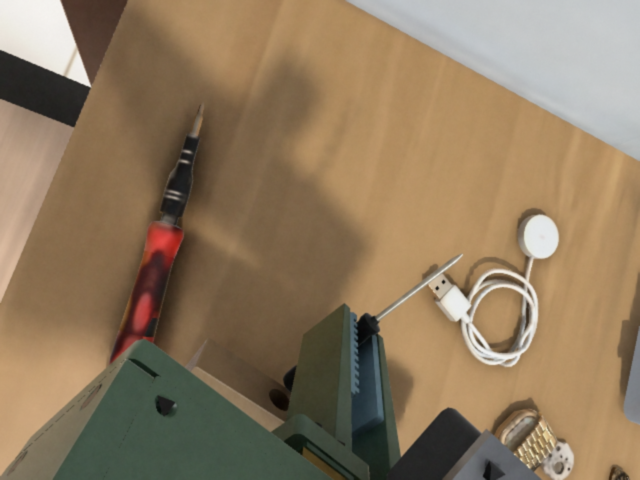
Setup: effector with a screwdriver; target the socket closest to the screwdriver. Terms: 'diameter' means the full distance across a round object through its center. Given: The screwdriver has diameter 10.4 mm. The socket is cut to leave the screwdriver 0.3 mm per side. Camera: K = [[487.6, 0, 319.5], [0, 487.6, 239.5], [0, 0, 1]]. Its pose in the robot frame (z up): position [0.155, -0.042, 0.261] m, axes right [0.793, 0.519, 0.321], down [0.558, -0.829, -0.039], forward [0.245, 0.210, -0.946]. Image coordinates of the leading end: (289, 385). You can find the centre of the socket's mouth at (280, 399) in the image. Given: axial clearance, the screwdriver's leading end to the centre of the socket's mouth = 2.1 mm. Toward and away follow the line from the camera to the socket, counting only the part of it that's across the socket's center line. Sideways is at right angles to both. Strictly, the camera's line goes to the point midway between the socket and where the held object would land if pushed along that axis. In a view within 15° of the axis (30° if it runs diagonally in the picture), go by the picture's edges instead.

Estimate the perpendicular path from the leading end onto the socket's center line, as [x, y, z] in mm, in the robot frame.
[-2.8, -4.5, 8.0]
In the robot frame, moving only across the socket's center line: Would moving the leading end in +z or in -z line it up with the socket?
+z
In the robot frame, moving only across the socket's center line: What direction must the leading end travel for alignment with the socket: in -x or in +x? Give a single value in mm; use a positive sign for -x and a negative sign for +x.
2.8
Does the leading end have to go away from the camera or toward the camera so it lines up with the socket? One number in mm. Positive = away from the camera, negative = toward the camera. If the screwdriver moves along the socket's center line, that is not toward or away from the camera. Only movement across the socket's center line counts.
-9.4
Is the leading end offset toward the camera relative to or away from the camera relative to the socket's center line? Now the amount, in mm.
9.4 mm away
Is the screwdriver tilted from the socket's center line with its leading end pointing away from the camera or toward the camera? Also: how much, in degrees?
1° away
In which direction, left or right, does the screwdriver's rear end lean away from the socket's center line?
Right
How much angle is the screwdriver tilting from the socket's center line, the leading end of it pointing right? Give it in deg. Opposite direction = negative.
-9
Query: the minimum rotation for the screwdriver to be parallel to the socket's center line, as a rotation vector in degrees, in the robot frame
[-5, -4, 7]
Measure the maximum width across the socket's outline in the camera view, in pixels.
27
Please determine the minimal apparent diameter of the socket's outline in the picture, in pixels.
15
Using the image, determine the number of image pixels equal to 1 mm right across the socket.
2.5
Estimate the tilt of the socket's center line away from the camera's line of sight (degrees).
57
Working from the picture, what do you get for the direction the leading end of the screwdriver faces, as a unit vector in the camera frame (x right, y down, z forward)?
[-0.72, 0.62, 0.32]
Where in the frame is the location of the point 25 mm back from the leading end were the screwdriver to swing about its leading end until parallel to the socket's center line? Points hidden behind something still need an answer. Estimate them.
(324, 345)
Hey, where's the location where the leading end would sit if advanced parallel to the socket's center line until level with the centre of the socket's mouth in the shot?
(286, 388)
